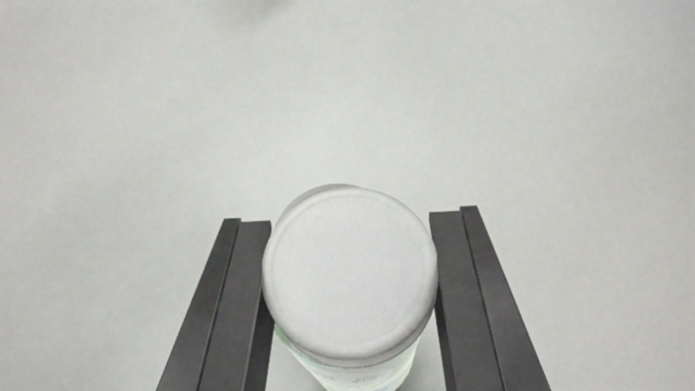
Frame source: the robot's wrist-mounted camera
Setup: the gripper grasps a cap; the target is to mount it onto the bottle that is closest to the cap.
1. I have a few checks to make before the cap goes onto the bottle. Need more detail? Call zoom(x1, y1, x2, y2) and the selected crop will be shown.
zoom(220, 91, 520, 391)
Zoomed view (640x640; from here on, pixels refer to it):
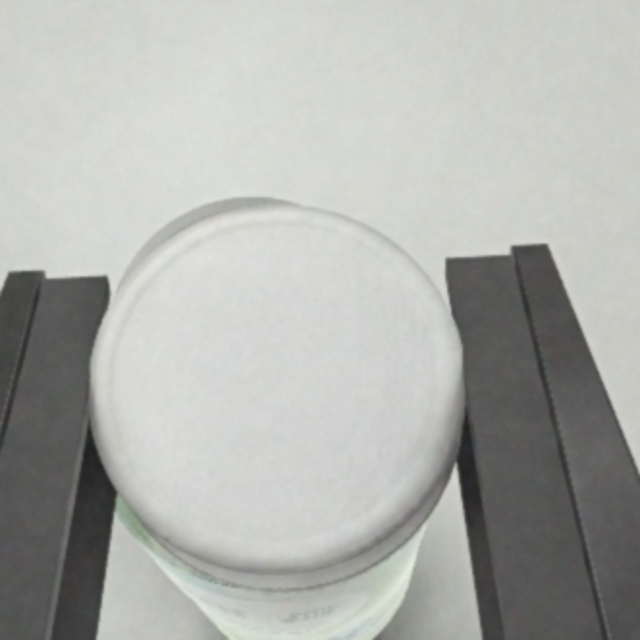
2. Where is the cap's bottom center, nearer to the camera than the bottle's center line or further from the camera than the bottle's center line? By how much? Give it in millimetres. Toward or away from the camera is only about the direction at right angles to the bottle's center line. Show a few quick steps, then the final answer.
Bottom at (282, 406), bottle at (248, 324)
Gap along the axis ≈ 7.3 mm
Pushed straight on, it lands at (285, 422)
Its miss has a component of 103.2 px nearer to the camera
Scale that way ≈ 7.99 px/mm
Offset = 103.2 / 7.99 = 12.9 mm
Final answer: 12.9 mm nearer
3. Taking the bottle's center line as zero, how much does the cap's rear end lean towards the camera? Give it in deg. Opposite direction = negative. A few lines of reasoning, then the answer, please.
Bottom at (282, 406)
10 mm back along its center line: (276, 382)
If it were straight, that would be at (277, 381)
The difference has a component of 1.0 px nearer to the camera
At about 9.15 px/mm, that's 1.0 / 9.15 = 0.1 mm
Its rear end leans asin(0.1 / 10) = 1° that way, so its bottom points further from the camera
Final answer: 1
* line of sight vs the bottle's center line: 19 deg
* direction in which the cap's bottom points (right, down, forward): [0.07, 0.39, 0.92]
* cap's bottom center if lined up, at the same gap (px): (243, 304)
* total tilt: 1 deg
